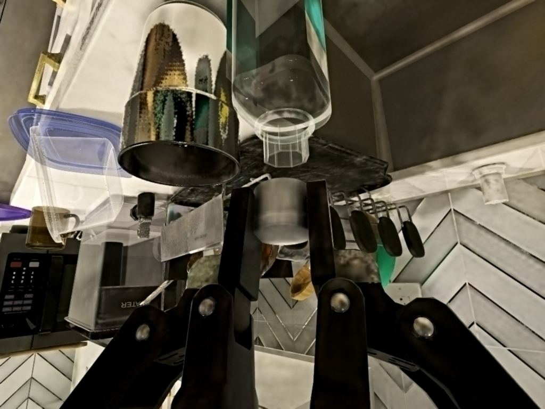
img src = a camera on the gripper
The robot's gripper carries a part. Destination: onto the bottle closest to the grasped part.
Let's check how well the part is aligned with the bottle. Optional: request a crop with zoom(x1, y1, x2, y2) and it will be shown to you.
zoom(200, 120, 360, 280)
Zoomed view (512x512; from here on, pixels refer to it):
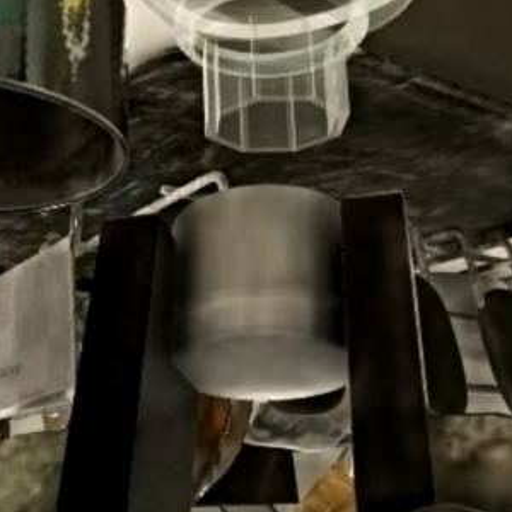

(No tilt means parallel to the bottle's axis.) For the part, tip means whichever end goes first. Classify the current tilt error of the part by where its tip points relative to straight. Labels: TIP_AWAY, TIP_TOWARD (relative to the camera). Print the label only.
TIP_AWAY

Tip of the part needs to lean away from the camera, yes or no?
No

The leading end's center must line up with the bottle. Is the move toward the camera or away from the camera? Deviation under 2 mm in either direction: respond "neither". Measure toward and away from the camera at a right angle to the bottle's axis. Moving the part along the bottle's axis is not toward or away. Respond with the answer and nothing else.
Toward

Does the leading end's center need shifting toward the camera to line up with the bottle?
Yes

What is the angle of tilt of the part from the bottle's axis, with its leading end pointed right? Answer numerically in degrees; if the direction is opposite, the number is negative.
1
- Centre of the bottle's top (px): (275, 126)
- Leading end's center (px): (264, 230)
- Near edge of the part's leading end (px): (261, 182)
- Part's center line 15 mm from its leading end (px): (266, 341)
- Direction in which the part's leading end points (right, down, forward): [0.00, -0.90, 0.43]
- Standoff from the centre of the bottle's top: 11.3 mm
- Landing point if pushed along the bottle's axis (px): (260, 146)
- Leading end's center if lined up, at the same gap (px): (280, 214)
